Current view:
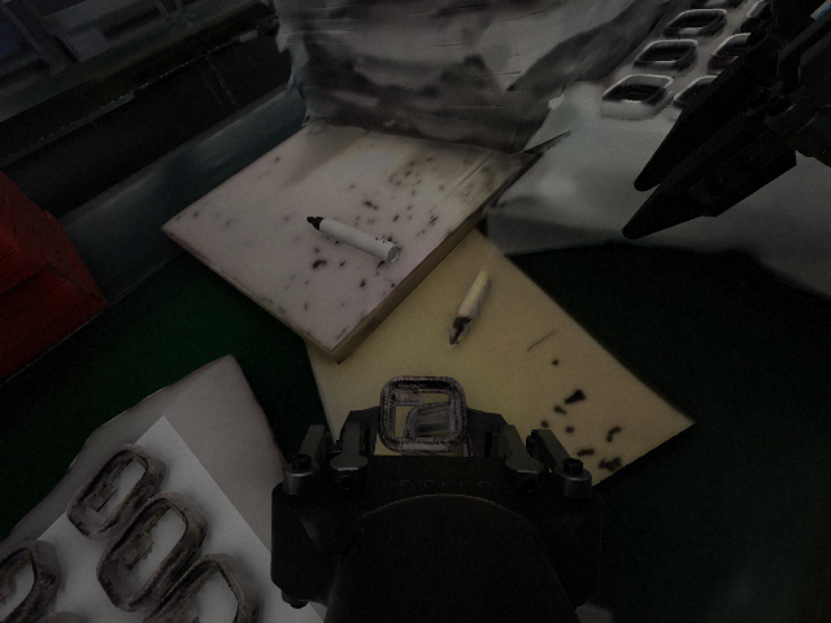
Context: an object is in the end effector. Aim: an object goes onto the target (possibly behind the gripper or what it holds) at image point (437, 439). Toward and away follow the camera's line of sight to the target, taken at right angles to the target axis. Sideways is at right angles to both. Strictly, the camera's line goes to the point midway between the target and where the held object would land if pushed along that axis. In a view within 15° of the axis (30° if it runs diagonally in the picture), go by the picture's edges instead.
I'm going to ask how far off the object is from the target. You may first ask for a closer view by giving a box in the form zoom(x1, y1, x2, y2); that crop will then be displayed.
zoom(350, 340, 520, 510)
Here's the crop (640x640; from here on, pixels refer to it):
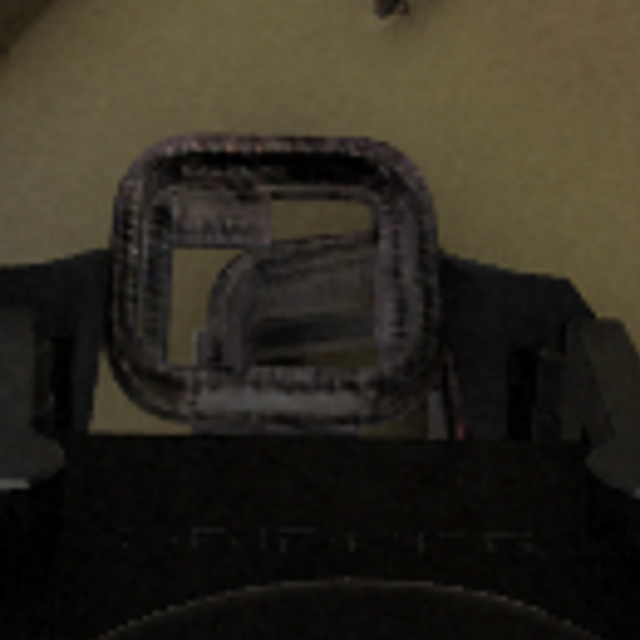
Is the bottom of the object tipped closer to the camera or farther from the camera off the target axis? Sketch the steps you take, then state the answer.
Bottom at [273, 288]
10 mm back along its center line: [276, 259]
If it were straight, that would be at [257, 259]
The difference has a component of 8.4 px closer to the camera
At about 5.98 px/mm, that's 8.4 / 5.98 = 1.4 mm
Its upper end leans asin(1.4 / 10) = 8° that way, so its bottom points farther from the camera
=> Farther
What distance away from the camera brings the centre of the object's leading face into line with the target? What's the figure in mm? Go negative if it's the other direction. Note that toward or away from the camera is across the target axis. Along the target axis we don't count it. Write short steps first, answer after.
Bottom at [273, 288], target at [331, 373]
Gap along the axis ≈ 10.8 mm
Pushed straight on, it lands at [289, 318]
Its miss has a component of 68.7 px farther from the camera
Scale that way ≈ 5.96 px/mm
Offset = 68.7 / 5.96 = 11.5 mm
=> -11.5
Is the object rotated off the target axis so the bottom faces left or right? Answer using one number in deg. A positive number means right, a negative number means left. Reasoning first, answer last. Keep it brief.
Bottom at [273, 288]
10 mm back along its center line: [276, 259]
If it were straight, that would be at [257, 259]
The difference has a component of 16.5 px right
At about 6.8 px/mm, that's 16.5 / 6.8 = 2.4 mm
Its upper end leans asin(2.4 / 10) = 14° that way, so its bottom points left
=> -14
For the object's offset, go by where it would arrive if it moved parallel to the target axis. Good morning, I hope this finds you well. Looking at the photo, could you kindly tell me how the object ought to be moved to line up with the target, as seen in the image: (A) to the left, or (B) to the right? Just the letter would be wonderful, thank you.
B
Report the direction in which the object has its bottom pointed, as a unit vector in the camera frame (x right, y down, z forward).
[-0.03, 0.64, 0.77]
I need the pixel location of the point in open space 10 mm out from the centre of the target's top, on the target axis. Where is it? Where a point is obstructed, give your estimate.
[316, 346]
